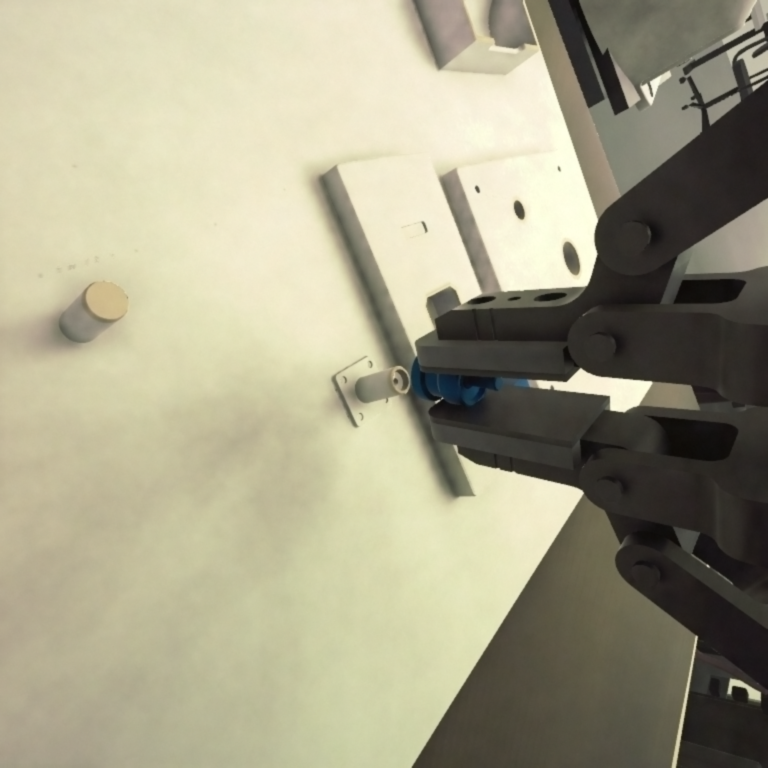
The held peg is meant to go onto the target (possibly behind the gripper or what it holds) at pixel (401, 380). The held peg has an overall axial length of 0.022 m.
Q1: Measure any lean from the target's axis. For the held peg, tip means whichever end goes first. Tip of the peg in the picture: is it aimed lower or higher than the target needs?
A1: higher
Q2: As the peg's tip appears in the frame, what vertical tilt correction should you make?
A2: Tip tilted down
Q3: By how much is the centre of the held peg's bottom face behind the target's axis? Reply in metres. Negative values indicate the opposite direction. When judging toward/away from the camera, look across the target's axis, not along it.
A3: -0.0025
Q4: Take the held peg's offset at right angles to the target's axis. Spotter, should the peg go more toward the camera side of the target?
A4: No
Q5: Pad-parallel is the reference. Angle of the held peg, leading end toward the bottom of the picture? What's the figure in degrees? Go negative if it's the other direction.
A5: -1
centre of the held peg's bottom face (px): [427, 373]
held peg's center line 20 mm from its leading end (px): [491, 381]
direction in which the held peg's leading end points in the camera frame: [-0.71, -0.11, 0.70]
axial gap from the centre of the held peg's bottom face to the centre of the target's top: 0.0118 m
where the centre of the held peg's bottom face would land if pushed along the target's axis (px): [395, 381]
